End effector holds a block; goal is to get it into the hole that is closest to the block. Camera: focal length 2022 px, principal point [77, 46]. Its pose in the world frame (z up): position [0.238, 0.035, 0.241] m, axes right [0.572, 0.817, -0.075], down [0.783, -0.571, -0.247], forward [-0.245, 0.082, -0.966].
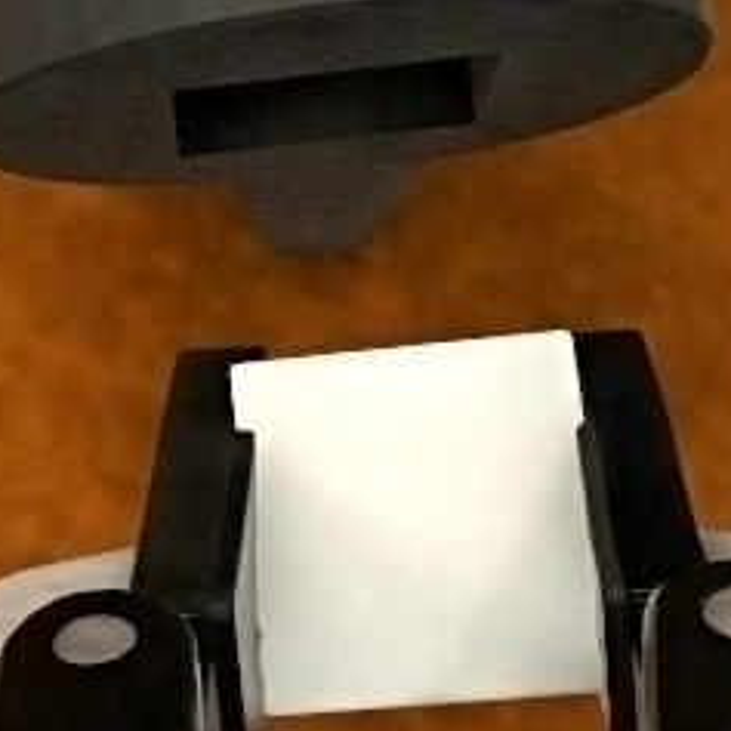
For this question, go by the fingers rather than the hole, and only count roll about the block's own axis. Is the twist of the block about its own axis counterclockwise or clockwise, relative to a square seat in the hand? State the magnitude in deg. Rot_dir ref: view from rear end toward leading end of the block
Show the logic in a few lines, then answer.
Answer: Across its leading end, its midline runs from [249, 378] to [567, 346]
Square in the fingers, that would run from [248, 378] to [567, 346]
So it's rolled about 0°
So: 0°

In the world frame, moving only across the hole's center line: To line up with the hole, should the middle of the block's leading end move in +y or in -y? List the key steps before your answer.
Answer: Move right ≈ -3.4 mm, along [0.49, 0.87, 0.08]
Move away from the camera ≈ -2.8 mm, along [0.04, 0.07, -1.00]
y: -3.4 × 0.87 + -2.8 × 0.07 = -3.2 mm
So: -y

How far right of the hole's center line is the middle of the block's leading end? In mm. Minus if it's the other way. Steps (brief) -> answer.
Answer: Leading end at [405, 362], hole at [327, 109]
Gap along the axis ≈ 19.9 mm
Pushed straight in, it lands at [371, 111]
Its miss has a component of 43.7 px right
Scale that way ≈ 12.81 px/mm
Offset = 43.7 / 12.81 = 3.4 mm
So: 3.4

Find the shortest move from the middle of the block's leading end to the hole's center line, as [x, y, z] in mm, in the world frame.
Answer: [-1.8, -3.2, 2.5]

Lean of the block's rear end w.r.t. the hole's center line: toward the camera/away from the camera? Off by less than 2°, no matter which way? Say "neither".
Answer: neither

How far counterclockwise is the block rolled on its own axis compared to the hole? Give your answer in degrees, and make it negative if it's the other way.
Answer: 5

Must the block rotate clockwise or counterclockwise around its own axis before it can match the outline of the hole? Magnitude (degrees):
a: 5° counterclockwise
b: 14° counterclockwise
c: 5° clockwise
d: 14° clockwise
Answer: c

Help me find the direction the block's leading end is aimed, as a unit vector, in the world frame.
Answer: [-0.86, 0.50, -0.01]

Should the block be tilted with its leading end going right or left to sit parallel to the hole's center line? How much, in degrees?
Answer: 1° left

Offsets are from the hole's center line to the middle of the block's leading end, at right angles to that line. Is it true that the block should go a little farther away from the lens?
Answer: No

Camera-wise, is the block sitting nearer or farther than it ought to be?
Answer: farther
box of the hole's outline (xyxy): [157, 51, 502, 157]
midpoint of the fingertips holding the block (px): [422, 447]
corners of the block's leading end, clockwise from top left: [228, 364], [571, 328], [563, 361], [267, 391]
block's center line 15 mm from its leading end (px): [430, 563]
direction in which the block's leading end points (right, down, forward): [-0.08, -0.96, 0.26]
